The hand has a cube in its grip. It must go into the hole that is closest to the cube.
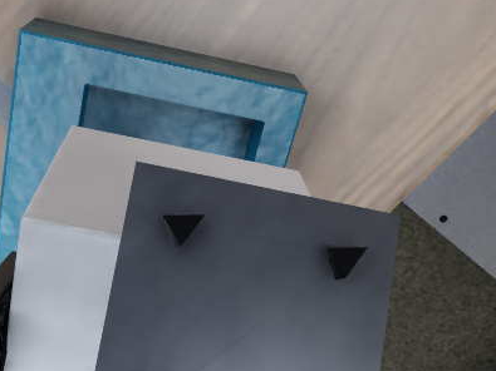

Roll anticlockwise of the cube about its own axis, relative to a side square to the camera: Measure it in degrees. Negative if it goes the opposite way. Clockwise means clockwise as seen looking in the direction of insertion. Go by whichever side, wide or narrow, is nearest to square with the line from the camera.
-8.6

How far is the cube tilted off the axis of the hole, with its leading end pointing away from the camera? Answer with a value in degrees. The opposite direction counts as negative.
0.2

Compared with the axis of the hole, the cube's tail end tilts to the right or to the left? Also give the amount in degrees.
0.5 deg left

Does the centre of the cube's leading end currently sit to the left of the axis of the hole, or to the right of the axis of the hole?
Right

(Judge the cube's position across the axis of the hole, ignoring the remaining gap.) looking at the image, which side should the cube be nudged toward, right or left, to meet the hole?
left

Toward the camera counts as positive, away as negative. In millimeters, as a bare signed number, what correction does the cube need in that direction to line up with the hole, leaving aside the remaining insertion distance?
-8.2

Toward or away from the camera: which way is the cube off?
Toward the camera

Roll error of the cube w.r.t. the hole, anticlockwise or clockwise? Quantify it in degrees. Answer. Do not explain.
0.4 deg anticlockwise
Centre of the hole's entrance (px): [157, 187]
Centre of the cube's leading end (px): [164, 250]
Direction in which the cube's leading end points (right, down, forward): [0.01, -0.42, 0.91]
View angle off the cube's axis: 26.1 deg
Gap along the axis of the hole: 73.1 mm
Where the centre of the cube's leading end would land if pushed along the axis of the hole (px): [167, 168]
